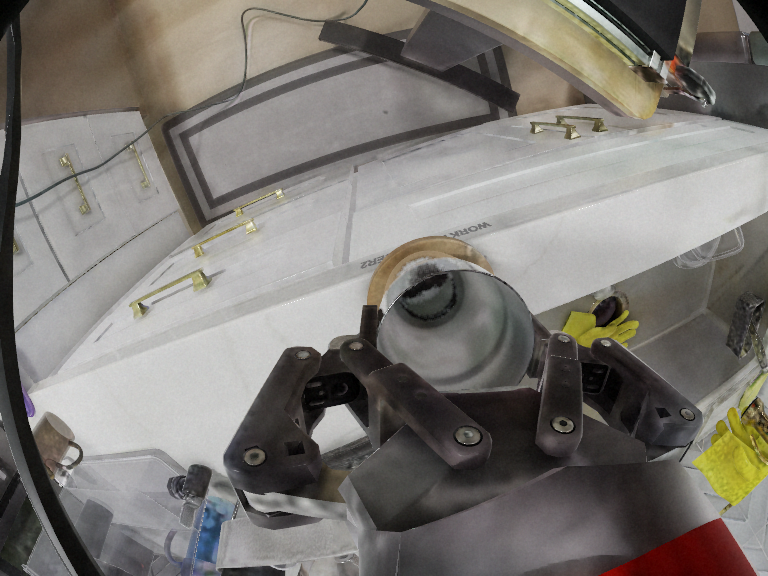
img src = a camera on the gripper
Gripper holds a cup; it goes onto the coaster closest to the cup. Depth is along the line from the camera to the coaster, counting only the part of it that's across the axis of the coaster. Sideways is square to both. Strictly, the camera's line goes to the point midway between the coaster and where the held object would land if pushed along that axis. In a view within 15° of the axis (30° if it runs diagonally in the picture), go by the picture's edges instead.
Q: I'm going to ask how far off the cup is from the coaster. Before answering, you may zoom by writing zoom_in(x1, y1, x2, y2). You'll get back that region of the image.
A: zoom_in(260, 90, 670, 500)
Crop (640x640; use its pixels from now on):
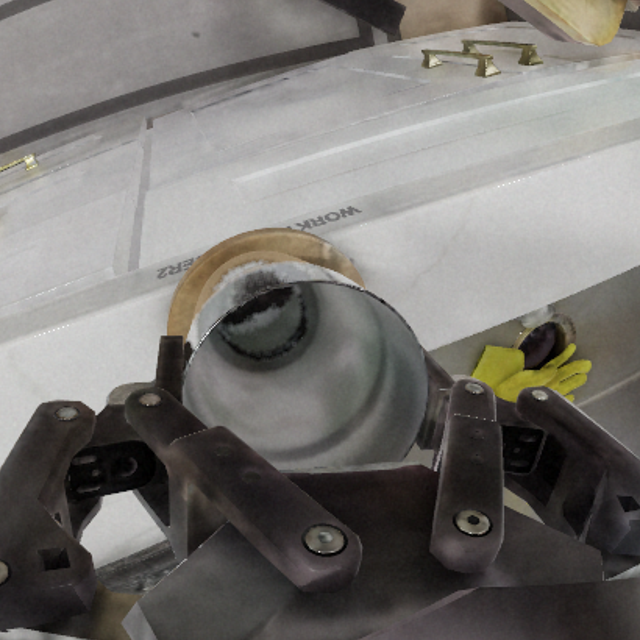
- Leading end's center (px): (260, 312)
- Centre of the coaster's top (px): (272, 333)
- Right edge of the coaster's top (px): (369, 296)
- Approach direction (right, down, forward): [-0.06, -0.47, 0.88]
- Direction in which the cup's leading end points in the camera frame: [-0.01, -0.23, 0.97]
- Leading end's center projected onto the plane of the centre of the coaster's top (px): (256, 303)
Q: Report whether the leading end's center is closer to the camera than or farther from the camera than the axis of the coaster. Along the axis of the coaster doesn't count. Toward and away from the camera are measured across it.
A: Closer
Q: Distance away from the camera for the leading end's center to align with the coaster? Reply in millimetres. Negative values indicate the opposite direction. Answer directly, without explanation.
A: 18
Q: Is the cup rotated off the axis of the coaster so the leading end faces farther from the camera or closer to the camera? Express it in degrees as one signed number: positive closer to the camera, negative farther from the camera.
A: -15
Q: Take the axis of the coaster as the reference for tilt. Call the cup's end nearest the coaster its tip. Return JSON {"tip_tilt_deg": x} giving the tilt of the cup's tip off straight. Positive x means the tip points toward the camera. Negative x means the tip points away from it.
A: {"tip_tilt_deg": -15}
